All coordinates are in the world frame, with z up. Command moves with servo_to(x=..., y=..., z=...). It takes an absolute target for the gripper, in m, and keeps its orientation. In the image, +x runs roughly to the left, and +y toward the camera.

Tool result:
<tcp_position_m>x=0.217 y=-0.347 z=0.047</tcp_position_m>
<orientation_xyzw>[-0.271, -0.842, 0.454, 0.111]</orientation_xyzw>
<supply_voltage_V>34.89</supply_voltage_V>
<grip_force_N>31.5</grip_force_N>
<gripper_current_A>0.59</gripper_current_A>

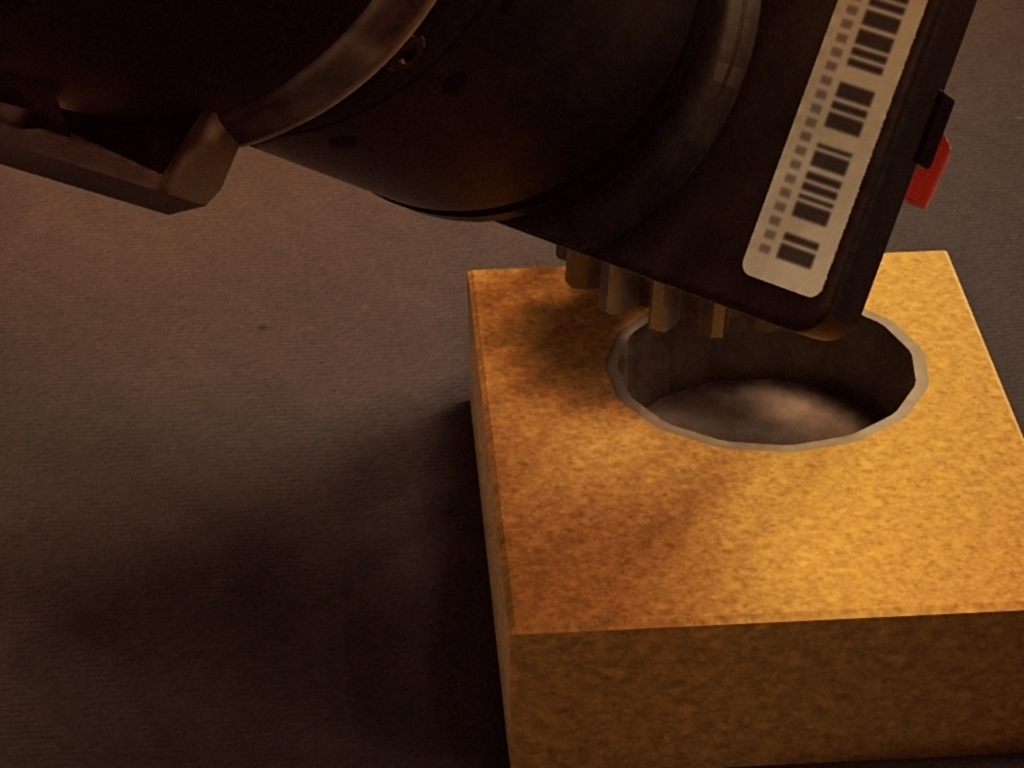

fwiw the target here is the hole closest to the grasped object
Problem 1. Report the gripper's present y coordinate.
-0.347 m

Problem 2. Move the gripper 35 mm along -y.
servo_to(x=0.217, y=-0.382, z=0.047)

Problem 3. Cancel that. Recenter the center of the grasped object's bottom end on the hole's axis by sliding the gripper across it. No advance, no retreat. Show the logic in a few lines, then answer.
Now at x=0.217 y=-0.347 z=0.047
Move by x=-0.010 y=0.012 z=0.000
x: 0.217 - 0.010 = 0.207
y: -0.347 + 0.012 = -0.335
z: 0.047 + 0.000 = 0.047
Final answer: servo_to(x=0.207, y=-0.335, z=0.047)
